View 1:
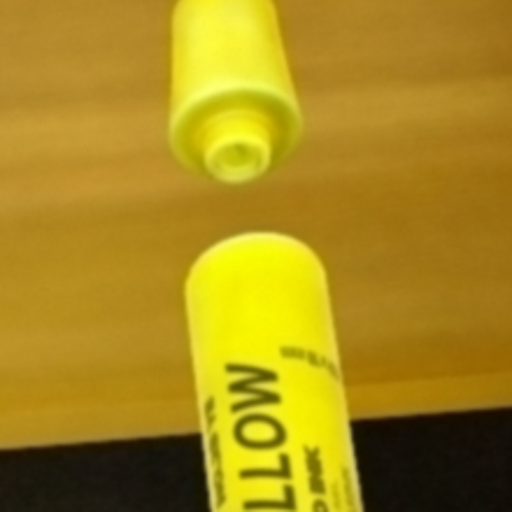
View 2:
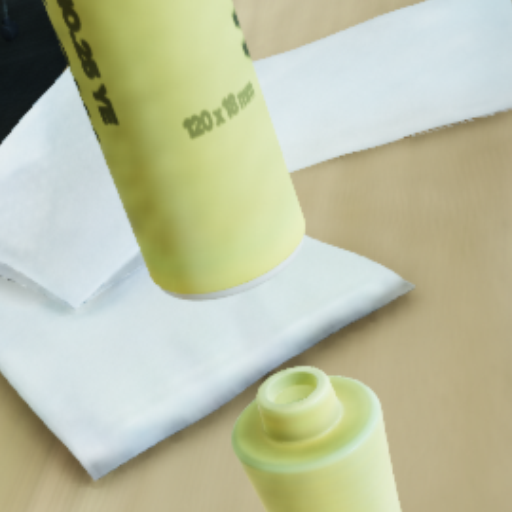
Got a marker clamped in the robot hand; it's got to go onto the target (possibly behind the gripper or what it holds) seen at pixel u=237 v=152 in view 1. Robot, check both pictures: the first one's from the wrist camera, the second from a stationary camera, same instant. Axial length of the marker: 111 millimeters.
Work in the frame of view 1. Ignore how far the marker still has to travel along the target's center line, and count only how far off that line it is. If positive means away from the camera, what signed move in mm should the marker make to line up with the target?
-2 mm
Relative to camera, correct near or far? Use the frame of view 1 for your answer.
Near
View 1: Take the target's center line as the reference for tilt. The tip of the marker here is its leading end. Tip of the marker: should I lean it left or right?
Right.
